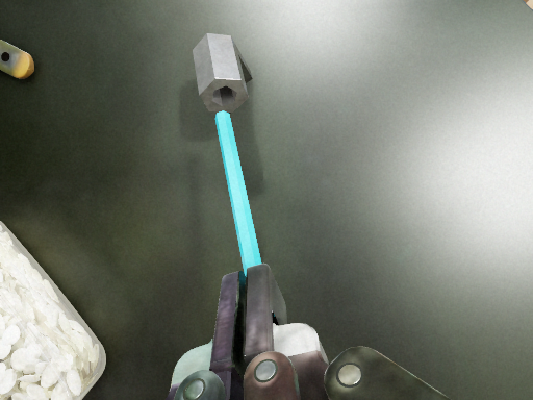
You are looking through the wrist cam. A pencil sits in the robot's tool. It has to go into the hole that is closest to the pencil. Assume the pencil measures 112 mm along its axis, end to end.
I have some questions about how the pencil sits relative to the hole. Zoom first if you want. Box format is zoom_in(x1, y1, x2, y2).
zoom_in(150, 60, 290, 200)
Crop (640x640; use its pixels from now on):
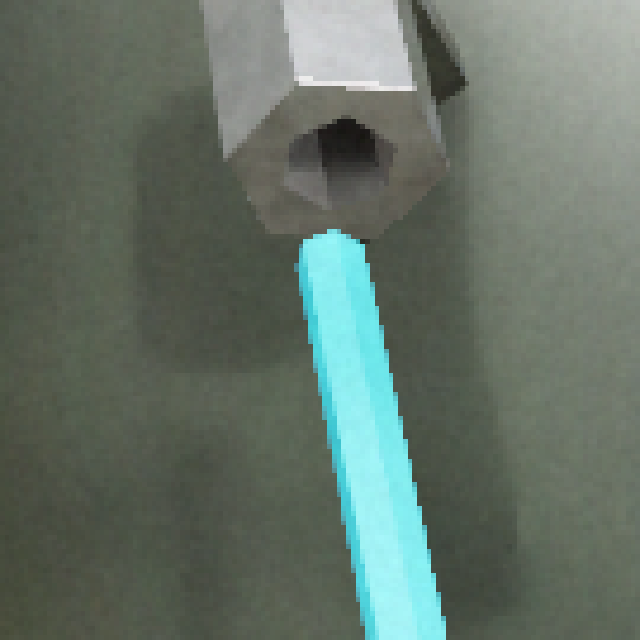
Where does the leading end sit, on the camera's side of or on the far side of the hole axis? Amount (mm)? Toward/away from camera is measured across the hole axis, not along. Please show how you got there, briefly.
Leading end at [330, 256], hole at [339, 165]
Gap along the axis ≈ 17.8 mm
Pushed straight in, it lands at [308, 137]
Its miss has a component of 32.8 px towards the camera
Scale that way ≈ 6.98 px/mm
Offset = 32.8 / 6.98 = 4.7 mm
Answer: 4.7 mm to the camera's side
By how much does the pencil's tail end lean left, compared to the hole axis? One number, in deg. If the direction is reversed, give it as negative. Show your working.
Leading end at [330, 256]
30 mm back along its center line: [370, 483]
If it were straight, that would be at [371, 486]
The difference has a component of 1.2 px left
At about 10.55 px/mm, that's 1.2 / 10.55 = 0.1 mm
Its tail end leans asin(0.1 / 30) = 0° that way
Answer: 0
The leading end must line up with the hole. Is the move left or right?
Right
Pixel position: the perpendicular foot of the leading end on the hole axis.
[362, 283]
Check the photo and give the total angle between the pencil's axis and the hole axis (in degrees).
1
